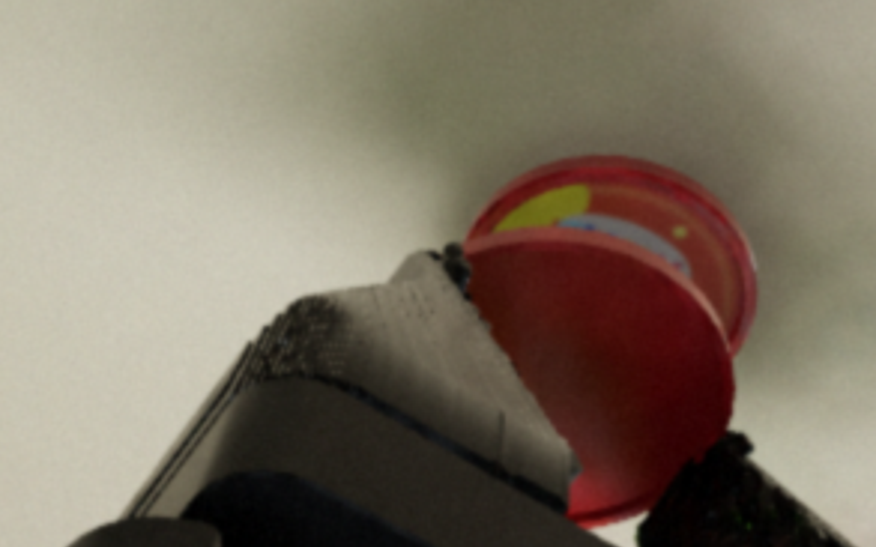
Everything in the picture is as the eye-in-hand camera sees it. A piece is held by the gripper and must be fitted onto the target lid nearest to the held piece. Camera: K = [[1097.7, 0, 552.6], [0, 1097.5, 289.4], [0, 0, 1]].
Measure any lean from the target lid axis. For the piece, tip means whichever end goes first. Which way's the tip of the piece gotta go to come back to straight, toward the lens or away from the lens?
Toward
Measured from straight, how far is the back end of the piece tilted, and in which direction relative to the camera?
4°, toward the camera
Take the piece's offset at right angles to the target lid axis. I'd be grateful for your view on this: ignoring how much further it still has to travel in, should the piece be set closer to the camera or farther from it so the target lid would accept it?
farther
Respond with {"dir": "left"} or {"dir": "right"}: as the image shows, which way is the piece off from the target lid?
{"dir": "left"}
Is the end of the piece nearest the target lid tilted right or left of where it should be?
left
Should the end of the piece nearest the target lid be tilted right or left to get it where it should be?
right
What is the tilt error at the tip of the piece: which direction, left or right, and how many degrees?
Left, 3°
